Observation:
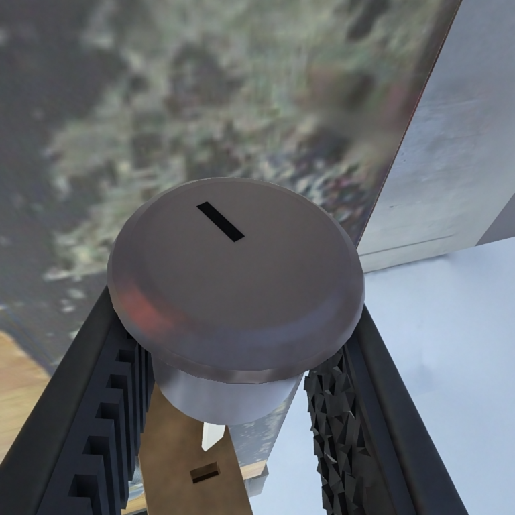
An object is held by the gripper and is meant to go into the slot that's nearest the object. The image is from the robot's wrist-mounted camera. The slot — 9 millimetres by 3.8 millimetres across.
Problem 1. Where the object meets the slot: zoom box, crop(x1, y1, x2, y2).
crop(160, 385, 290, 515)
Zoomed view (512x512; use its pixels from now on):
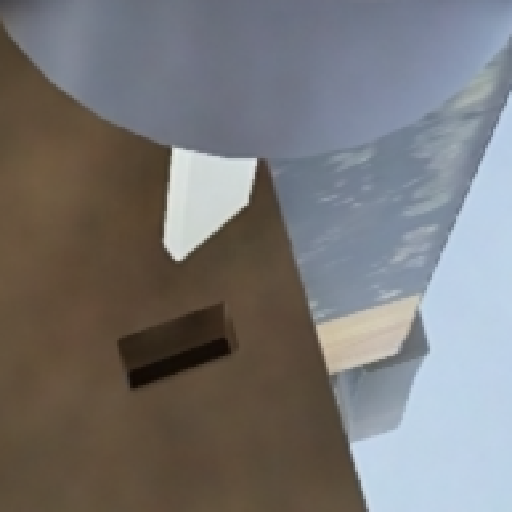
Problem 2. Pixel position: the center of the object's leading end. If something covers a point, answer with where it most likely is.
(206, 222)
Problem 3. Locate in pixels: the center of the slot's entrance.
(178, 344)
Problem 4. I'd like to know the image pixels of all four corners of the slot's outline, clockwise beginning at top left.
(115, 339), (226, 299), (240, 350), (127, 391)
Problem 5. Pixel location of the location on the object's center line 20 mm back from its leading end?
(220, 136)
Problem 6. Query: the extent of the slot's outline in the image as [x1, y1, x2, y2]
[115, 299, 240, 391]
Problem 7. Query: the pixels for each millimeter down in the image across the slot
14.3
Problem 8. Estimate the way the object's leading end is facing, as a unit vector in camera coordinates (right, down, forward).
[-0.13, 0.65, 0.75]
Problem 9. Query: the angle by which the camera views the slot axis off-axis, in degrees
9
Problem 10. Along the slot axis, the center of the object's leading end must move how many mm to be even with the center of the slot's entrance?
Can't tell exactly when looking along the axis: roughly 0 to 7 mm. A look from the side would help.
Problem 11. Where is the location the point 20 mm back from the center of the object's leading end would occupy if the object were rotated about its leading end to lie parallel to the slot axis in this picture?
(203, 157)
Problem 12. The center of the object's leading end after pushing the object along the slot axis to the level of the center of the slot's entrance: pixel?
(206, 232)
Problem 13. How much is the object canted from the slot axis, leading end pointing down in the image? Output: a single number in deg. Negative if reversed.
+4
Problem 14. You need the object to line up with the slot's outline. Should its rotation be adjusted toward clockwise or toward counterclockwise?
It should be adjusted toward clockwise.
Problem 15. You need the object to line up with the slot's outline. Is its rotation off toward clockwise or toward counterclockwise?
It's off toward counterclockwise.
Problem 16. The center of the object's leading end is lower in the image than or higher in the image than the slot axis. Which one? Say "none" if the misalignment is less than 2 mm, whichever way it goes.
Higher
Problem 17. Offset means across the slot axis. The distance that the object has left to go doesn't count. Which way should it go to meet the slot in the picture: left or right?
Left
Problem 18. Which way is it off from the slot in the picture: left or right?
Right
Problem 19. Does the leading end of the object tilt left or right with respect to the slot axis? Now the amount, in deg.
3 deg left
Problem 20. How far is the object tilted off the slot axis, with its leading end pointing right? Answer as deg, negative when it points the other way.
-3
